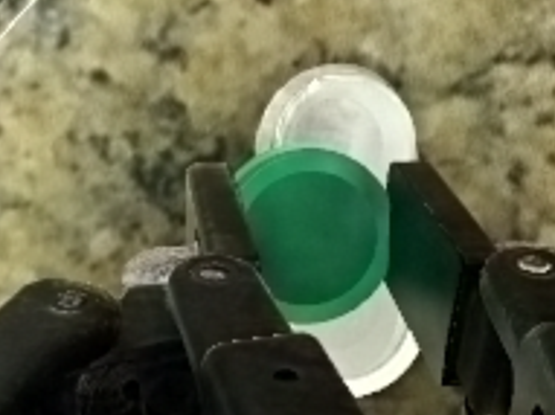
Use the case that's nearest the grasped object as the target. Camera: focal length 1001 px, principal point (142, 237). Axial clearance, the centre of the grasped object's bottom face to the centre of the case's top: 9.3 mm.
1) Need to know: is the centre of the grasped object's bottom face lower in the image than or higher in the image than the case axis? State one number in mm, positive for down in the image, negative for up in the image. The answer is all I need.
16.8

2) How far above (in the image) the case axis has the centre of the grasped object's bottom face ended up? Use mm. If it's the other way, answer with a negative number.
-16.8

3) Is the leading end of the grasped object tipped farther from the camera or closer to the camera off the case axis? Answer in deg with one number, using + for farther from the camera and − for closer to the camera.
5

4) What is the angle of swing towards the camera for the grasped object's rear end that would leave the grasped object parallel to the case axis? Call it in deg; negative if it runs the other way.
-5

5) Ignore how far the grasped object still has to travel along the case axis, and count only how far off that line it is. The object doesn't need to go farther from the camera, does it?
Yes, it does.

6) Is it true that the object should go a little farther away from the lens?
Yes

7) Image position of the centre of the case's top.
(348, 147)

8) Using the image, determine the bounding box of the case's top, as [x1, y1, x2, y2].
[279, 74, 416, 217]

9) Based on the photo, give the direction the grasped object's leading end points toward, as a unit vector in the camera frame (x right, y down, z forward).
[-0.04, -0.21, 0.98]

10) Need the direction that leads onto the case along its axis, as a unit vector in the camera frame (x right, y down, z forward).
[-0.14, -0.15, 0.98]

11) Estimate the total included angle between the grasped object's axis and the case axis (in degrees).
7°
